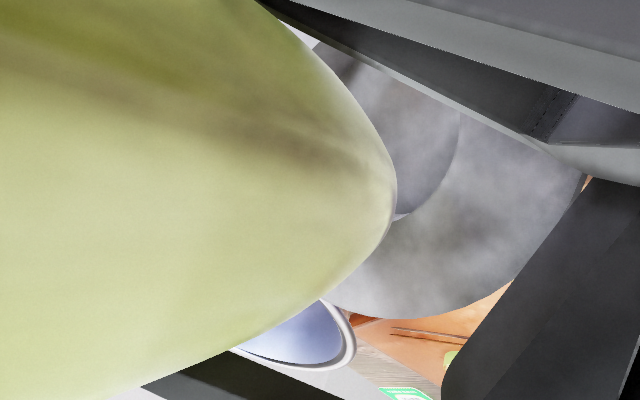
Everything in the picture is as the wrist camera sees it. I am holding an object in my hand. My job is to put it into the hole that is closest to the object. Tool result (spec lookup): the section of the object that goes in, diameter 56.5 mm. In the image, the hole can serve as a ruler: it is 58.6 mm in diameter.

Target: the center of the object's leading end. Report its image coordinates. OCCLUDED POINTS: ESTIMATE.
[327, 194]
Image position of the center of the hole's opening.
[356, 127]
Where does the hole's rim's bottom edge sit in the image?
[360, 226]
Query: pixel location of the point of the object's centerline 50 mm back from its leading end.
[179, 174]
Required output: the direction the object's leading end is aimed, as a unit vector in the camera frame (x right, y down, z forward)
[0.55, 0.06, 0.83]
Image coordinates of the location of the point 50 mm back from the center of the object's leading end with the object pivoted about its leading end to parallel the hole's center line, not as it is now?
[176, 221]
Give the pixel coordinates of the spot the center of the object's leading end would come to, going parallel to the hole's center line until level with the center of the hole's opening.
[340, 191]
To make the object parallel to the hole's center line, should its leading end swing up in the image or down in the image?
up
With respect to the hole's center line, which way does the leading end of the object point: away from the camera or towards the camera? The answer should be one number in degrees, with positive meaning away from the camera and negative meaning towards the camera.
1
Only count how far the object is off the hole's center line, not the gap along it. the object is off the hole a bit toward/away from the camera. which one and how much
away, 6 mm
